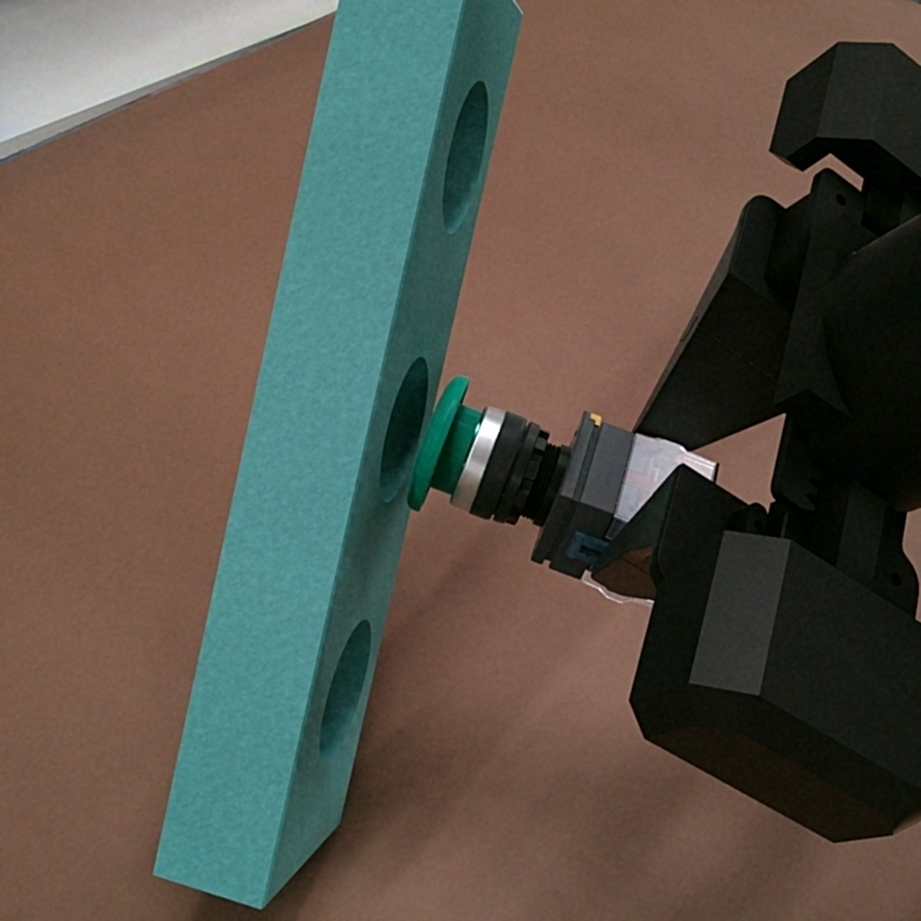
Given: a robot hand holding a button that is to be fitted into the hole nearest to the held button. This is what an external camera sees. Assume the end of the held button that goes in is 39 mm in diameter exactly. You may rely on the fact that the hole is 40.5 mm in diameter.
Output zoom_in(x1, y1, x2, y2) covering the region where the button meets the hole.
zoom_in(280, 200, 720, 640)
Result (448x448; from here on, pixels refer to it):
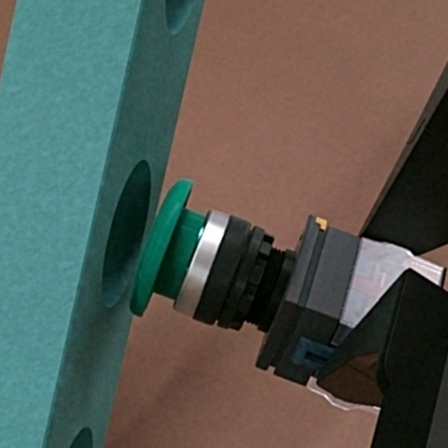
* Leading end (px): (145, 242)
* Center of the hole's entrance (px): (127, 233)
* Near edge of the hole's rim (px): (110, 229)
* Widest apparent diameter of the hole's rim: 152 px
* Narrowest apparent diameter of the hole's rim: 34 px
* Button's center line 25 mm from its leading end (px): (233, 274)
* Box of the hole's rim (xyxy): [101, 159, 151, 307]
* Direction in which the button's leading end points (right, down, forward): [-0.94, -0.35, 0.01]
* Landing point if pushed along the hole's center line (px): (127, 237)
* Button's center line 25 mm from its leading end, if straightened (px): (235, 264)

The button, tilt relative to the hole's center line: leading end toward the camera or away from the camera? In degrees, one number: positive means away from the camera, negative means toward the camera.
-9.9

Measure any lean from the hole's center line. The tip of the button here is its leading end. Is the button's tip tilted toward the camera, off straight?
Yes.

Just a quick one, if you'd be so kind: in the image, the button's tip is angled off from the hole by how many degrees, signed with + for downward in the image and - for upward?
-6.5°

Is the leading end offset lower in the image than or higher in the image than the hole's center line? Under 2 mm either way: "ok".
ok

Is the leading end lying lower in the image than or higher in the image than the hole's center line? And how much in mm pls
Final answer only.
Lower, 0.9 mm
